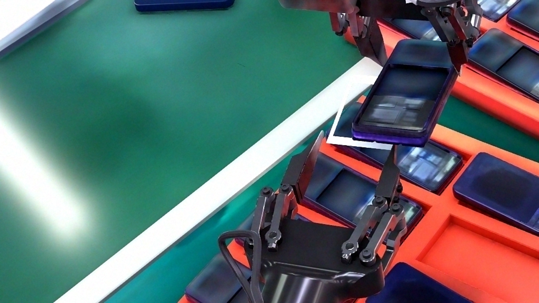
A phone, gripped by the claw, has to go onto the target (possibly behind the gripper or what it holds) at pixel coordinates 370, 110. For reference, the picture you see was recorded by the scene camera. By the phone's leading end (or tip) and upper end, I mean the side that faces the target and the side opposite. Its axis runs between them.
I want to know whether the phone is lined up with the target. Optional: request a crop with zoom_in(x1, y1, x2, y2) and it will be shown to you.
zoom_in(279, 0, 539, 260)
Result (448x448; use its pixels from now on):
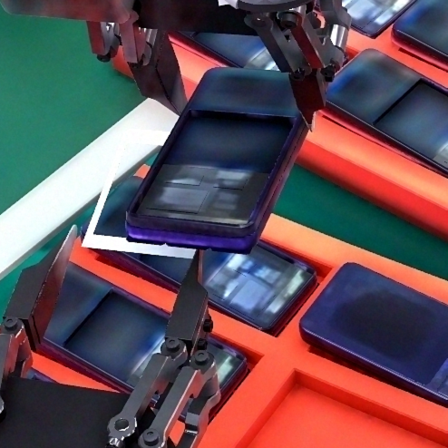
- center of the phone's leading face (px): (229, 165)
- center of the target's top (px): (158, 191)
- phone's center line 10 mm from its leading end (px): (228, 145)
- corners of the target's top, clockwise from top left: (125, 128), (233, 137), (193, 258), (80, 246)
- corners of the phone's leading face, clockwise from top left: (209, 87), (325, 96), (252, 257), (122, 242)
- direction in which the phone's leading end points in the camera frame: [0.13, 0.82, 0.55]
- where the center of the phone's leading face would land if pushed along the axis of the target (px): (232, 191)
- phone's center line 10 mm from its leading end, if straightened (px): (227, 148)

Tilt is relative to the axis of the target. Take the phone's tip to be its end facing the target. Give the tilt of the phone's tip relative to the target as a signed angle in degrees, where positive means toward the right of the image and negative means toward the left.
-4°

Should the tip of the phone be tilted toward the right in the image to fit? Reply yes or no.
yes

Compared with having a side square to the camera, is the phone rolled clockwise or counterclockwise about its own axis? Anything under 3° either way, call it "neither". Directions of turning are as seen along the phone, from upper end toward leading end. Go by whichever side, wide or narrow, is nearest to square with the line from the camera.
clockwise

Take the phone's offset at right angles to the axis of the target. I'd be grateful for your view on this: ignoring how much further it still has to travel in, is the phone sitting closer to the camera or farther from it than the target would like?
closer

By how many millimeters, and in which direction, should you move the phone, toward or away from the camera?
8 mm away from the camera

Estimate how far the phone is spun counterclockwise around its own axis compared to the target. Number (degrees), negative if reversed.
-1

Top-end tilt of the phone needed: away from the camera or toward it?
The top end needs tilting 13° toward the camera.

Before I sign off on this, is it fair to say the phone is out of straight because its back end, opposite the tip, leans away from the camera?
Yes
